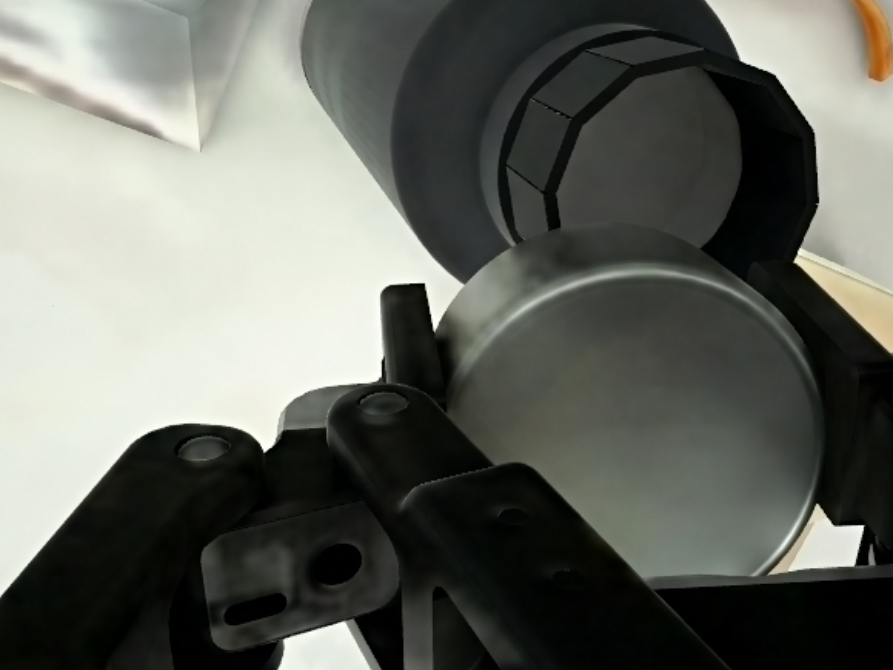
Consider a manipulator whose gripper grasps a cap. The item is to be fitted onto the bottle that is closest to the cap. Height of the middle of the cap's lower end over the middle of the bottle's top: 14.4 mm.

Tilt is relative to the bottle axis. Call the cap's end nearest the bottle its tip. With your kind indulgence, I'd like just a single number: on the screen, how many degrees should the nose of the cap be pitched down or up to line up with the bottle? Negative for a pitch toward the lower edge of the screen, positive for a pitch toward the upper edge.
+3°

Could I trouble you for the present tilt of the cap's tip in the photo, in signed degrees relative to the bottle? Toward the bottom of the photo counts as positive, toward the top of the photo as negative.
+3°

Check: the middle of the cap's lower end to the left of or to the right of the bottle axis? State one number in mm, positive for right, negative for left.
-17.6

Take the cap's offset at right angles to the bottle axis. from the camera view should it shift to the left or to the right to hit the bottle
to the right

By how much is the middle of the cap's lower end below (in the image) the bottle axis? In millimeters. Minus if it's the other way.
+24.5

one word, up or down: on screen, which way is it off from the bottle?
down

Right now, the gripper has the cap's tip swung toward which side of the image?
Right

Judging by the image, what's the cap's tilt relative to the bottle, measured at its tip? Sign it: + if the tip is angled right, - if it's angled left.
9°

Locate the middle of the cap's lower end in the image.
[596, 394]

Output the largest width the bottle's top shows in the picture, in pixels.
297 px

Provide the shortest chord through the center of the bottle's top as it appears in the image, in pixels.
260 px

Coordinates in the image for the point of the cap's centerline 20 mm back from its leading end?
[624, 447]

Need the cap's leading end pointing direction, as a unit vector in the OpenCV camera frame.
[-0.02, -0.26, 0.97]

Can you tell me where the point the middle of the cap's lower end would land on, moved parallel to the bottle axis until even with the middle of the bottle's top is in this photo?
[565, 358]

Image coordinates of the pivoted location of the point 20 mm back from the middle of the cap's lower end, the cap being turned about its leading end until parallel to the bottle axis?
[649, 454]
